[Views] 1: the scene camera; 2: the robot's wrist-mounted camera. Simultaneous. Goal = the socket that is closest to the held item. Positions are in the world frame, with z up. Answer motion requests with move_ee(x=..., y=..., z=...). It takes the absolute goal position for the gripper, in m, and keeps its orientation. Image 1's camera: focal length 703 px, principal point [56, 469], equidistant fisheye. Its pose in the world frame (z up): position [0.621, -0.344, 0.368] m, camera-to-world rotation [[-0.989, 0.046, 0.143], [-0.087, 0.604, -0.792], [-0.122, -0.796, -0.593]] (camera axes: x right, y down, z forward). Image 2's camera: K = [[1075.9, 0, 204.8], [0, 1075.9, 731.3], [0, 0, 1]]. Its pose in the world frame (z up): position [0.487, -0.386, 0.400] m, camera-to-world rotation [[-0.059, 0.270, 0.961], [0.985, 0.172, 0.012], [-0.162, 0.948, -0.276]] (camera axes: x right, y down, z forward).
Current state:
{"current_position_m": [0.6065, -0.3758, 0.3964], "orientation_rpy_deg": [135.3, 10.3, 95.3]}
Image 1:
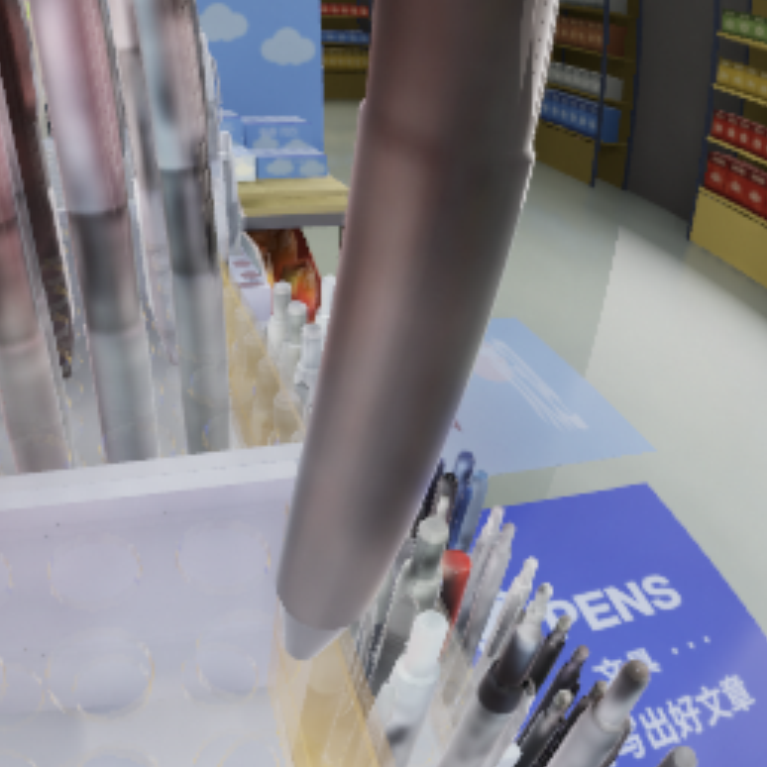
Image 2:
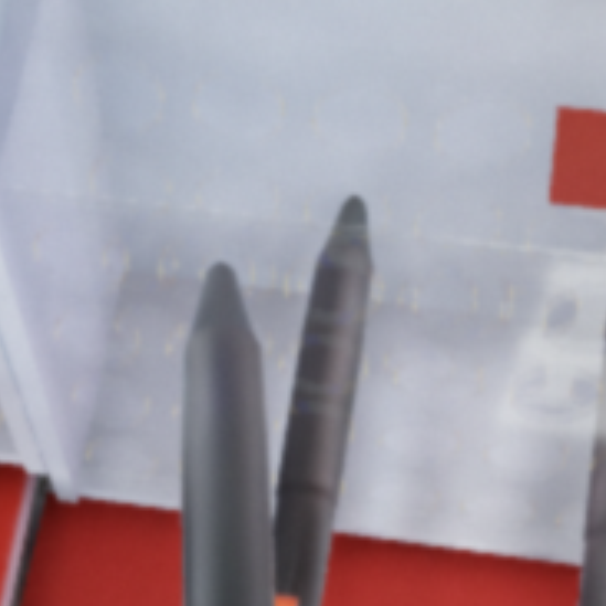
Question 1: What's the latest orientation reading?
[135.3, 10.3, 95.3]
